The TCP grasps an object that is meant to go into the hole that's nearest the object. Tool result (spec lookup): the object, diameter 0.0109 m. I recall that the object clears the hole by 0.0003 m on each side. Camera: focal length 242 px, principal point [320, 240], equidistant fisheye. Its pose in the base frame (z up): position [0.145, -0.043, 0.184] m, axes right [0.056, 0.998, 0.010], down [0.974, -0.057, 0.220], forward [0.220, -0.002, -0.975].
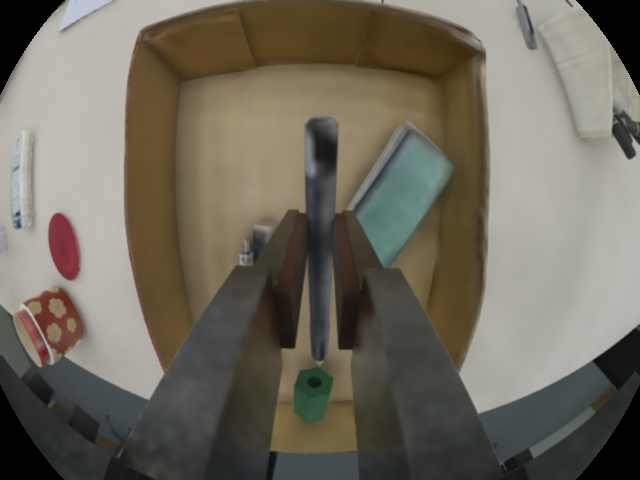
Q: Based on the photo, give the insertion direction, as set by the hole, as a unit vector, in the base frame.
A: [0.97, -0.14, -0.20]

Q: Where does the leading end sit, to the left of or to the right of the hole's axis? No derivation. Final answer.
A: right

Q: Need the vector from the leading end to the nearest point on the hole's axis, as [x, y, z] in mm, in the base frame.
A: [-0.9, -1.5, -3.5]

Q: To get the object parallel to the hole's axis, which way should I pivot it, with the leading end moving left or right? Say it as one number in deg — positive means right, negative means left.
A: -3

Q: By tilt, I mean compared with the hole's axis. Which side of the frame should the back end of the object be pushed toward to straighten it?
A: Right

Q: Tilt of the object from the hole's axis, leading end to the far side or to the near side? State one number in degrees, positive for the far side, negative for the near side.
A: +15

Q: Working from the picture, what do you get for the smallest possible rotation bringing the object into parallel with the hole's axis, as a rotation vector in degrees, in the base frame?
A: [-3, -14, -4]

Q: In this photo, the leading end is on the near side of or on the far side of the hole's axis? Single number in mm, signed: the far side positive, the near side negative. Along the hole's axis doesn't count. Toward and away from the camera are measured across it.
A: -3.4
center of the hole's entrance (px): [314, 382]
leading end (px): [319, 365]
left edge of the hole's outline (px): [307, 381]
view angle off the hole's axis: 32°
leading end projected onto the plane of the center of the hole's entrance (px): [316, 385]
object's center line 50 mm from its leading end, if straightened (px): [326, 316]
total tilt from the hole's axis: 15°
